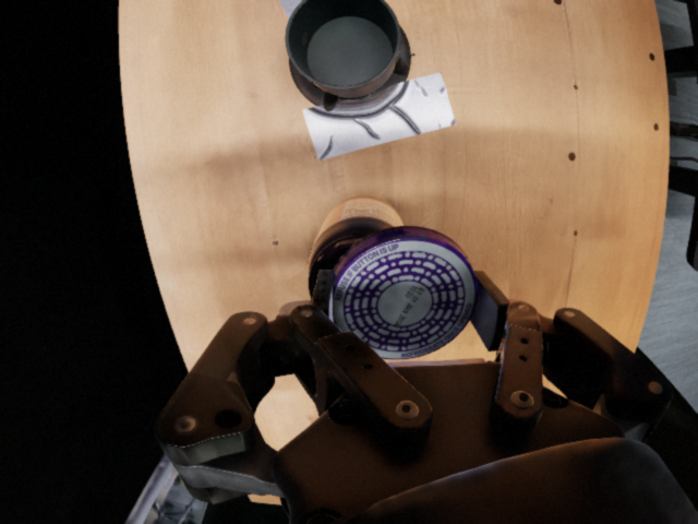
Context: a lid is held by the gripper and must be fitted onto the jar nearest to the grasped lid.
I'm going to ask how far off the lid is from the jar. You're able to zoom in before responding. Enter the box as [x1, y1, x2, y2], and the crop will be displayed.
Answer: [270, 120, 610, 460]
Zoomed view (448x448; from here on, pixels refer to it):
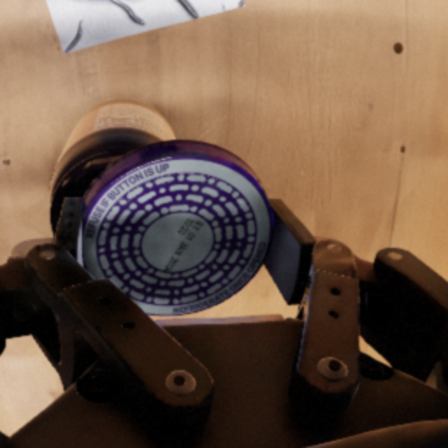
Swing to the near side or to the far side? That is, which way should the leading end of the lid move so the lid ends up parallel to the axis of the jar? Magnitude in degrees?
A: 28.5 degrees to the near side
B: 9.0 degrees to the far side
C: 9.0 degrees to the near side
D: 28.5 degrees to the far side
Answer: B
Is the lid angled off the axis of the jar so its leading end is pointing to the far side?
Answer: no
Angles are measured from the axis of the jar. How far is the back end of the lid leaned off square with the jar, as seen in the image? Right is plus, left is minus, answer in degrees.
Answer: 2.4°
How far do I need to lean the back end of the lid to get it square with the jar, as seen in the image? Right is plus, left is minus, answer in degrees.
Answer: -2.4°
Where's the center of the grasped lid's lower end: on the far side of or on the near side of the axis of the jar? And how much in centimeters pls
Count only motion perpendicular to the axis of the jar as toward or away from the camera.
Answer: 1.38 cm to the near side
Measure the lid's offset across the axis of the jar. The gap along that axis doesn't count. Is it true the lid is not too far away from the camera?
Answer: Yes
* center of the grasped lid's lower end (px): [174, 229]
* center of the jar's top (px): [119, 227]
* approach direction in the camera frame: [0.05, -0.34, 0.94]
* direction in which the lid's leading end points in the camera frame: [-0.01, -0.48, 0.88]
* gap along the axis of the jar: 3.48 cm
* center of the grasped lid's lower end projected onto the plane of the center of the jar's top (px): [166, 193]
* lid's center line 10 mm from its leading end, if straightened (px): [177, 242]
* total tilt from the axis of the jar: 9.4 degrees
